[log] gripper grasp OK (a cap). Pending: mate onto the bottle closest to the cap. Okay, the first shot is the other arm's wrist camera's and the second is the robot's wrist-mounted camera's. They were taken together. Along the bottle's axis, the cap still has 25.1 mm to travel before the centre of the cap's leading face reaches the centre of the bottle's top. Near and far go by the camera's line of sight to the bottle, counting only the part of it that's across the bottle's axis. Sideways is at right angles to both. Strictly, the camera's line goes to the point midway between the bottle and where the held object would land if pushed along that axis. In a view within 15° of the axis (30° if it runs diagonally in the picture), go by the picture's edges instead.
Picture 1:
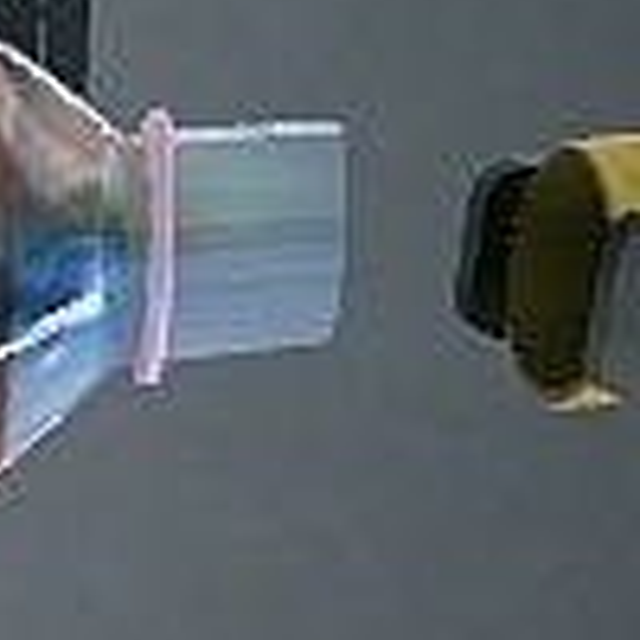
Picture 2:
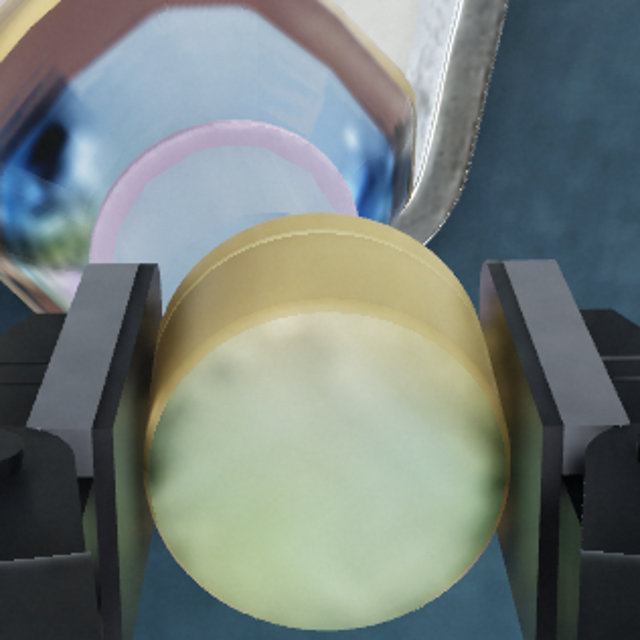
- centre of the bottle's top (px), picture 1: [332, 231]
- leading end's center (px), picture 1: [559, 275]
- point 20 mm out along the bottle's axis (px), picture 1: [516, 216]
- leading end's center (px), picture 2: [319, 365]
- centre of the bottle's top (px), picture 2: [262, 323]
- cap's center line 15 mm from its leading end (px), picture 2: [323, 442]
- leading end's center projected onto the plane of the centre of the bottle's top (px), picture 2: [266, 261]
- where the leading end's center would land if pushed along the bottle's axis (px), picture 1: [328, 293]
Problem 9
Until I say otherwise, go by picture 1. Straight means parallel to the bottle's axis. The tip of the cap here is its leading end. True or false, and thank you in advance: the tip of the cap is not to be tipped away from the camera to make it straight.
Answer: False
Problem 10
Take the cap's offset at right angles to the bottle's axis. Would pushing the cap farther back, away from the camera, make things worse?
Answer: Yes
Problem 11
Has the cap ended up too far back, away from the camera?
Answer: Yes
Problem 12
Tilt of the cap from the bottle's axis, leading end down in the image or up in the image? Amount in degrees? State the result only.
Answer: 0.8 degrees down
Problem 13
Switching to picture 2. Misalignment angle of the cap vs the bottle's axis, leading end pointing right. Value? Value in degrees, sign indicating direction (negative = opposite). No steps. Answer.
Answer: 10.8
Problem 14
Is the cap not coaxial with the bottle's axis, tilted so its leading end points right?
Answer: yes
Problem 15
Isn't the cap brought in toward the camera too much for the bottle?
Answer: Yes
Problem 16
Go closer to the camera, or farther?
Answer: Farther.
